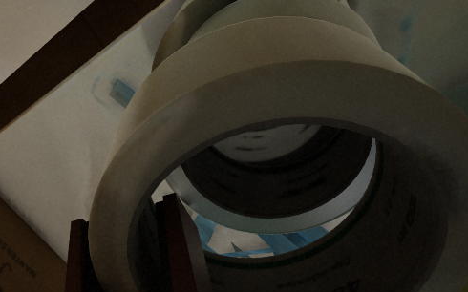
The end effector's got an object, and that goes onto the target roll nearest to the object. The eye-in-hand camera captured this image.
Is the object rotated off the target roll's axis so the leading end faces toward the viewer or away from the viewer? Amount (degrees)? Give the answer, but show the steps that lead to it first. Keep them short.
Leading end at x=256, y=176
30 mm back along its center line: x=267, y=225
If it were straight, that would be at x=252, y=228
The difference has a component of 3.2 px toward the viewer
At about 2.45 px/mm, that's 3.2 / 2.45 = 1.3 mm
Its rear end leans asin(1.3 / 30) = 2° that way, so its leading end points away from the viewer
So: away, 2 degrees
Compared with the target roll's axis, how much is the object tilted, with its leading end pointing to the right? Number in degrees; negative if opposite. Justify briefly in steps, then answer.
Leading end at x=256, y=176
30 mm back along its center line: x=267, y=225
If it were straight, that would be at x=252, y=228
The difference has a component of 14.9 px to the right
At about 3.32 px/mm, that's 14.9 / 3.32 = 4.5 mm
Its rear end leans asin(4.5 / 30) = 9° that way, so its leading end points to the left
So: -9
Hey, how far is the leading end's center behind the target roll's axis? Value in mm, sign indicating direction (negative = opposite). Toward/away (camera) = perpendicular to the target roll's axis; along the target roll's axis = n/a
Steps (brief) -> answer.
Leading end at x=256, y=176, target roll at x=267, y=146
Gap along the axis ≈ 36.5 mm
Pushed straight on, it lands at x=259, y=129
Its miss has a component of 17.0 px toward the viewer
Scale that way ≈ 2.07 px/mm
Offset = 17.0 / 2.07 = 8.2 mm
So: -8.2
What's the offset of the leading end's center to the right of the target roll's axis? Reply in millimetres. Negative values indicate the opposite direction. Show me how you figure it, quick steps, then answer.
Leading end at x=256, y=176, target roll at x=267, y=146
Gap along the axis ≈ 36.5 mm
Pushed straight on, it lands at x=259, y=129
Its miss has a component of 9.5 px to the left
Scale that way ≈ 2.39 px/mm
Offset = 9.5 / 2.39 = 4.0 mm
So: -4.0
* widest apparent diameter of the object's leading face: 314 px
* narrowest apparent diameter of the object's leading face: 258 px
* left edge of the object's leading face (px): x=113, y=184
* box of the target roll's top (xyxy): [152, 18, 406, 235]
